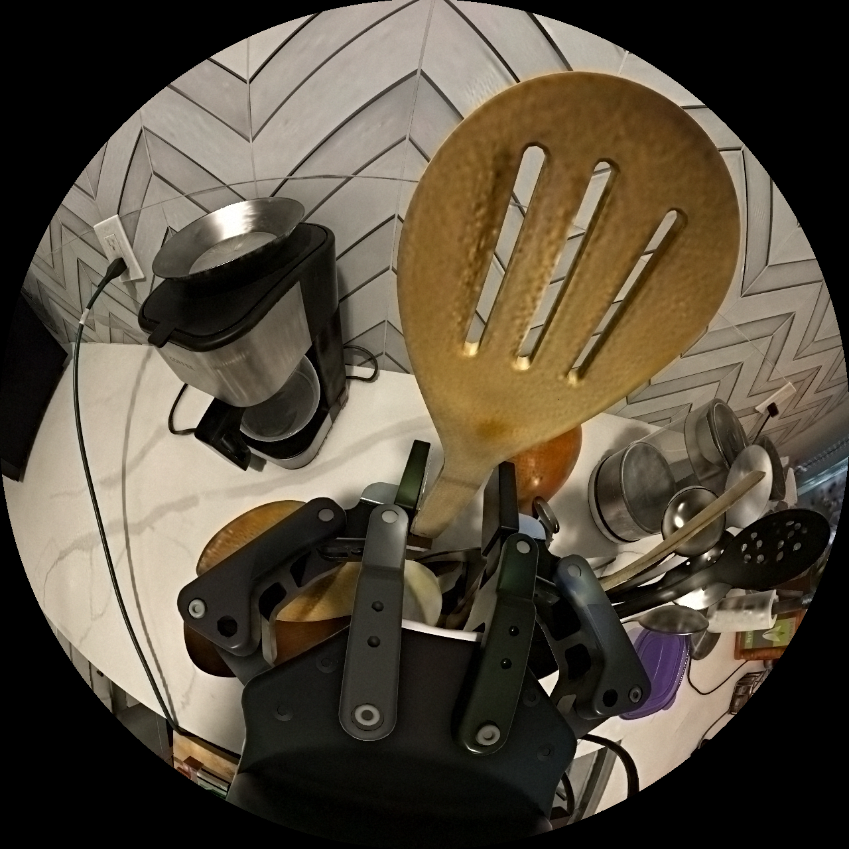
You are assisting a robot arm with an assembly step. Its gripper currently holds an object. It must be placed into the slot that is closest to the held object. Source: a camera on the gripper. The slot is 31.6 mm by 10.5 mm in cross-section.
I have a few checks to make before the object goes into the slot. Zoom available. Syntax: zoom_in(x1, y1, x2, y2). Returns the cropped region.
zoom_in(370, 480, 470, 580)
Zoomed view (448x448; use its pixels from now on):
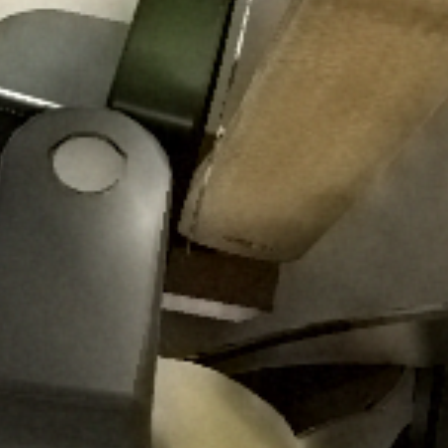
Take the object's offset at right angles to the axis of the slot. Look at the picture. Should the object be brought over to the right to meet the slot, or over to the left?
left
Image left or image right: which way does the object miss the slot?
Image right
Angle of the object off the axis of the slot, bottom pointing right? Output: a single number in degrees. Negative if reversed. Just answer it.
3
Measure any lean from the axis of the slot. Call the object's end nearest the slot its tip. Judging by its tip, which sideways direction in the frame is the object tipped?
Right
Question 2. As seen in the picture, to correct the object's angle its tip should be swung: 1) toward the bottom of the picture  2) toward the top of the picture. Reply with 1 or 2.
2
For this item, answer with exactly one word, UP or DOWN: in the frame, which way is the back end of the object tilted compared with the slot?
UP
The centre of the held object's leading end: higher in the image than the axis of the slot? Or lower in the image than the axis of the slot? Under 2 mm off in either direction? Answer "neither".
lower
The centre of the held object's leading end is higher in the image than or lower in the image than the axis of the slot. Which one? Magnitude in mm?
7 mm lower
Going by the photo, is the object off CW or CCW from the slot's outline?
It's off 5° CW.
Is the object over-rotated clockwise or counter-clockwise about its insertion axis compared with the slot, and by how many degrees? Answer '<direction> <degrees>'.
clockwise 5
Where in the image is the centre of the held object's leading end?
(234, 240)
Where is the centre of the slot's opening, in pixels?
(172, 224)
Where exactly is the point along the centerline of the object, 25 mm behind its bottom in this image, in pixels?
(245, 221)
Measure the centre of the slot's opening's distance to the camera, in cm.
31.9 cm
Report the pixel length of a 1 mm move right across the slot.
4.2
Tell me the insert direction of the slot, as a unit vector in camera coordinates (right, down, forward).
[-0.15, 0.45, 0.88]
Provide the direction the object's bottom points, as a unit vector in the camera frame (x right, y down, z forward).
[-0.10, 0.50, 0.86]
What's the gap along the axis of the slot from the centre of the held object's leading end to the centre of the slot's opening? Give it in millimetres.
Unclear when looking along the axis: roughly 6 to 39 mm. A look from the side would settle it.
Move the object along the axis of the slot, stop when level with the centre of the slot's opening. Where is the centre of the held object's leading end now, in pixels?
(217, 252)
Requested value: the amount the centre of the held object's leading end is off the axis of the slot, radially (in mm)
13
